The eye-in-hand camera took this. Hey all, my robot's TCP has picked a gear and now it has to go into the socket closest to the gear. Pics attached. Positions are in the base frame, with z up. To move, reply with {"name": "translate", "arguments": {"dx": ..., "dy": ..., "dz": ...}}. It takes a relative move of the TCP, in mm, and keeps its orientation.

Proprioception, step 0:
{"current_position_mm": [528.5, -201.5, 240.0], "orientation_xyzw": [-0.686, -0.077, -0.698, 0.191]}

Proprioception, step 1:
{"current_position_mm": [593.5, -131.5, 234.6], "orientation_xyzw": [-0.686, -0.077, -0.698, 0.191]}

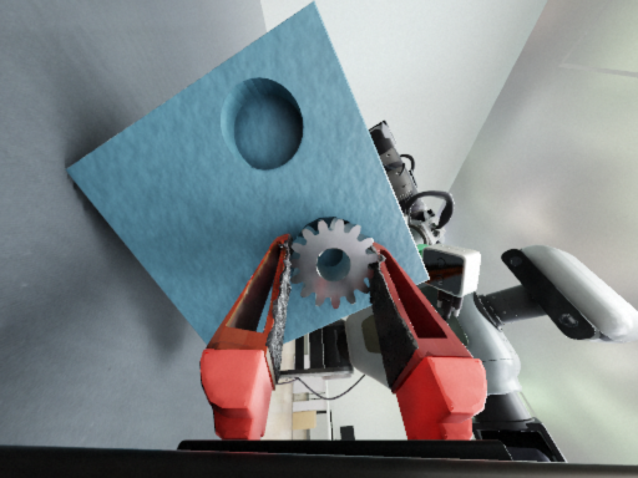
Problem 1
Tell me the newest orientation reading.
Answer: [-0.686, -0.077, -0.698, 0.191]
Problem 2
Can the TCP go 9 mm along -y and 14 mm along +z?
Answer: {"name": "translate", "arguments": {"dx": 0.0, "dy": -9.0, "dz": 14.0}}
